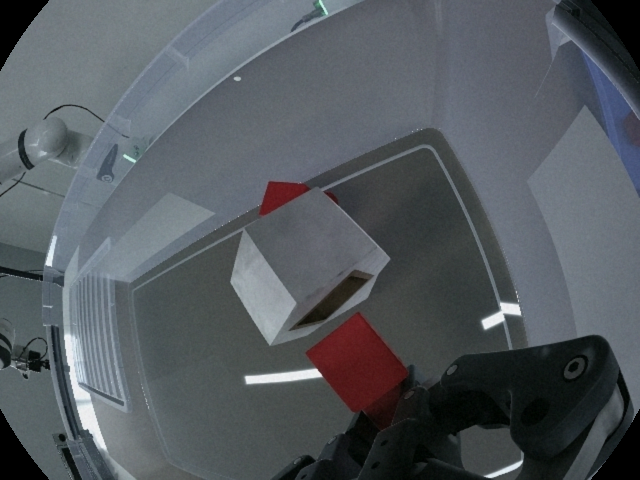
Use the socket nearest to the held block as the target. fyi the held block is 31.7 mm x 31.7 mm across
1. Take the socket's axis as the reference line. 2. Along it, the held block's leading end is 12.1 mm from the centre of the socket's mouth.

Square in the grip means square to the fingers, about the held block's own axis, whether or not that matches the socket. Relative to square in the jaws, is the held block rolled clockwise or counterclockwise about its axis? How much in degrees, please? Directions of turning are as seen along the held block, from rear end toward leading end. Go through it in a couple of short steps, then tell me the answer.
Across its leading end, its midline runs from [312, 349] to [360, 312]
Square in the fingers, that would run from [314, 348] to [359, 312]
So it's rolled about 12° clockwise
So: Clockwise, 12°

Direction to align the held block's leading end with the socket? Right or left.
Right

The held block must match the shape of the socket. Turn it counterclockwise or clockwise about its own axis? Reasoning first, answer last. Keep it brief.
Across its leading end, its midline runs from [312, 349] to [360, 312]
Matched to the socket, that would run from [314, 348] to [359, 312]
So it's rolled about 12° clockwise
So: Counterclockwise

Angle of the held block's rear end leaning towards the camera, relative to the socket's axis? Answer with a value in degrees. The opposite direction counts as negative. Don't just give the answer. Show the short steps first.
If it were straight, the held block would be seen about 84° from end-on
It's seen about 87° from end-on
Its rear end leans 87 - 84 = 3° away from the camera, so its leading end points towards the camera
So: -3

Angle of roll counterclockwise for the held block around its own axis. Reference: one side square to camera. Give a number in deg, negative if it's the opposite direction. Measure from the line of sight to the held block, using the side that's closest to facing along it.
9

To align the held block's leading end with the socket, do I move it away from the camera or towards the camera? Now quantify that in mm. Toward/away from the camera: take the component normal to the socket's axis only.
Can't tell exactly from this view: somewhere between 10.0 mm towards and 1.0 mm away. I'd look again from closer, or from another side.

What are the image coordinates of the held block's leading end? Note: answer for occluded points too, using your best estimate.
[336, 331]

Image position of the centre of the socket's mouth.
[335, 301]

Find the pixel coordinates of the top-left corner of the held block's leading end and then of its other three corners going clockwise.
[303, 353], [357, 311], [362, 312], [319, 346]

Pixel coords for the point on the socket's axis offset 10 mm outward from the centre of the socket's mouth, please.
[348, 316]

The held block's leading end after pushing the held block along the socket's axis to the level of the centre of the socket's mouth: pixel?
[321, 313]

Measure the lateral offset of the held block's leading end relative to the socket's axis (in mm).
10.0 mm
